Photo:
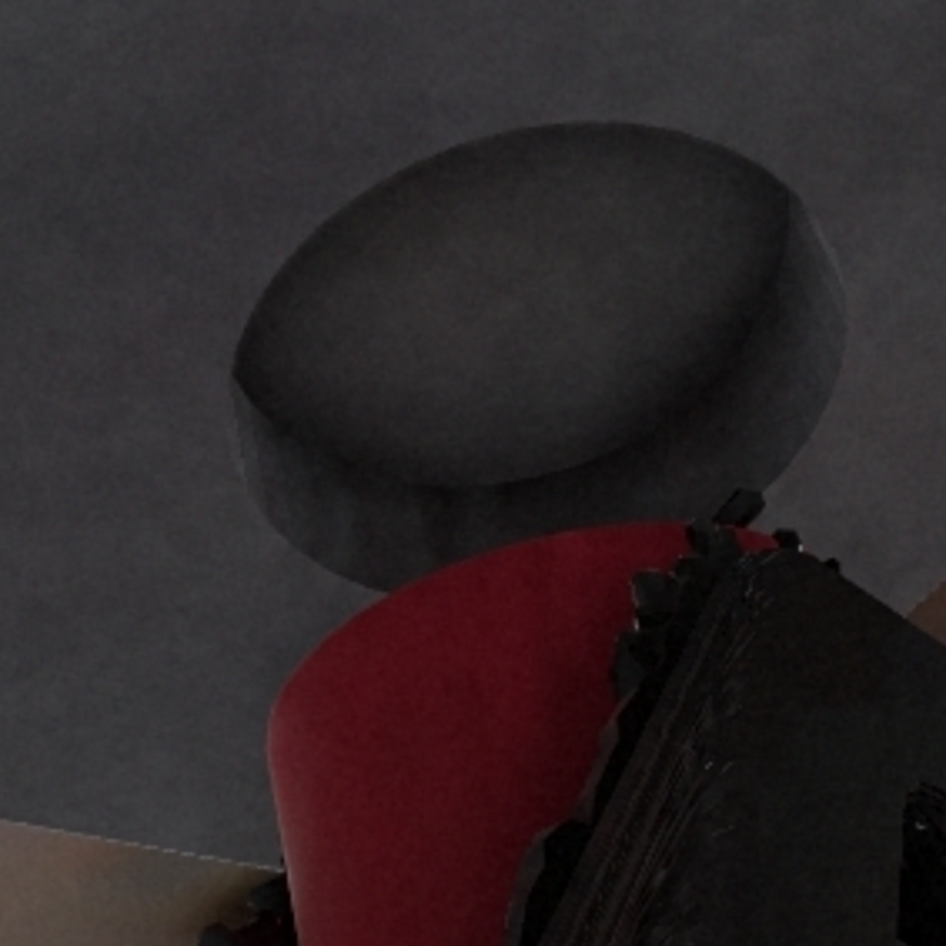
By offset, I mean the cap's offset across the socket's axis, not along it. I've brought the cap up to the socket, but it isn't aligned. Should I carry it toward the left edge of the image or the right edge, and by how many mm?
The right edge, 4.0 mm
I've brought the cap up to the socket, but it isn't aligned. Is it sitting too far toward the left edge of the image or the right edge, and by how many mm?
The left edge, 4.0 mm
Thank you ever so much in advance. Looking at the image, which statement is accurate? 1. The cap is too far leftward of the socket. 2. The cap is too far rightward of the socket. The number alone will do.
1
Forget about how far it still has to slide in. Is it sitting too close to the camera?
No
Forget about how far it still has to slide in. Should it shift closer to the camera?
Yes
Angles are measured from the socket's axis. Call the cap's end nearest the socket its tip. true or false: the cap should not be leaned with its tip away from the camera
false
